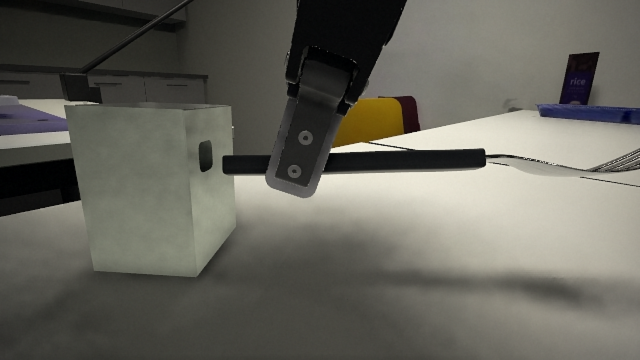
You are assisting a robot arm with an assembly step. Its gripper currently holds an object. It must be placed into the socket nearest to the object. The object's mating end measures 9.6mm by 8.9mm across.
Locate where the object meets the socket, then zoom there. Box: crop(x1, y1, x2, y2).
crop(180, 90, 300, 210)
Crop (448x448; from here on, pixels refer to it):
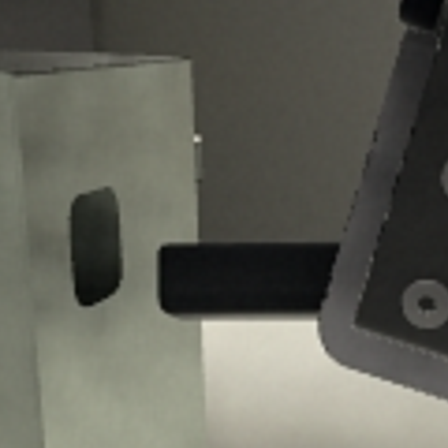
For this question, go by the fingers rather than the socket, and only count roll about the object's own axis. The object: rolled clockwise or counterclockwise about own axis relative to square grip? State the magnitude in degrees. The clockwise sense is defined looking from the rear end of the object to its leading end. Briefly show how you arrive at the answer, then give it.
Across its leading end, its midline runs from [167, 318] to [168, 248]
Square in the fingers, that would run from [173, 316] to [162, 249]
So it's rolled about 27° clockwise
Answer: 27° clockwise
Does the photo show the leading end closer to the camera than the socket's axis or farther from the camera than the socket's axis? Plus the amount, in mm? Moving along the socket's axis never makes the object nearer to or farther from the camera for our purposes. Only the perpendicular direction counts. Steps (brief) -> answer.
Leading end at [168, 283], socket at [97, 246]
Gap along the axis ≈ 6.4 mm
Pushed straight in, it lands at [115, 280]
Its miss has a component of 19.5 px farther from the camera
Scale that way ≈ 3.47 px/mm
Offset = 19.5 / 3.47 = 5.6 mm
Answer: 5.6 mm farther
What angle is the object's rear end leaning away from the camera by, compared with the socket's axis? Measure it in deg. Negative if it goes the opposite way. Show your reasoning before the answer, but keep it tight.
If it were straight, the object would be seen about 70° from end-on
It's seen about 70° from end-on
Its rear end leans 70 - 70 = 0°
Answer: 0
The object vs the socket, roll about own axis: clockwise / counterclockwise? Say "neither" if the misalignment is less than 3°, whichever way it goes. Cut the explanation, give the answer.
clockwise
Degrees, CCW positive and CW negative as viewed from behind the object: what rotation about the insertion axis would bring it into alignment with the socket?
21°
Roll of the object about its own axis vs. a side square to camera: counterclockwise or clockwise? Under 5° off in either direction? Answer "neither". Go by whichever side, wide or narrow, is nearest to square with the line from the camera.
clockwise
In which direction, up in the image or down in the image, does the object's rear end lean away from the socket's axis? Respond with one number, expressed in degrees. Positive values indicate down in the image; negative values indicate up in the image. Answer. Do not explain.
-4
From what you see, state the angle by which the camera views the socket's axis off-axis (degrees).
67
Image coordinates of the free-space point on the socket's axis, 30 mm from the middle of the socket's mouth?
[354, 258]
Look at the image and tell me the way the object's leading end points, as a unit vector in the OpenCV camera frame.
[-1.00, 0.02, 0.05]
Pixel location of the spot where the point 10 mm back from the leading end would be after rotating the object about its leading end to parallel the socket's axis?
[250, 287]
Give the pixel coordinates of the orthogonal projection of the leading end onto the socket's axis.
[151, 249]
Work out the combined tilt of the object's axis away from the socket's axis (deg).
4
